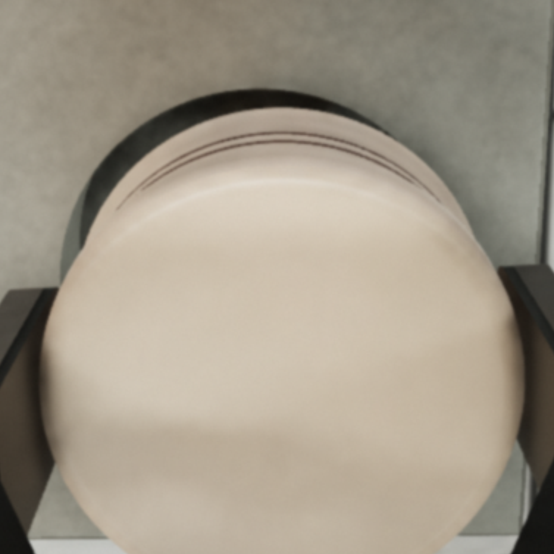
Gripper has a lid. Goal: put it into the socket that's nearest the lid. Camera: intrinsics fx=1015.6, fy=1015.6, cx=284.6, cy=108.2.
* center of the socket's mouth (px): (260, 283)
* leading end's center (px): (280, 303)
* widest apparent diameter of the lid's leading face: 405 px
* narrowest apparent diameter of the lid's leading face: 374 px
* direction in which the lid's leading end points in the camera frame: [-0.01, -0.23, 0.97]
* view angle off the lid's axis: 24.2 deg
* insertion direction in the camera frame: [-0.02, -0.22, 0.98]
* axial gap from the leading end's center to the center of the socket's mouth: 7.3 mm
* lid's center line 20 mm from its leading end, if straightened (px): (283, 362)
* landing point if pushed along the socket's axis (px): (280, 286)

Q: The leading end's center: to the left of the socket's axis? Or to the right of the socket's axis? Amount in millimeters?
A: 3.4 mm right

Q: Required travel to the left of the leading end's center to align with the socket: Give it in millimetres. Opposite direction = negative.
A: 3.4

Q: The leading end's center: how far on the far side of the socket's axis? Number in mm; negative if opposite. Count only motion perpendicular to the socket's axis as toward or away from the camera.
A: 0.5
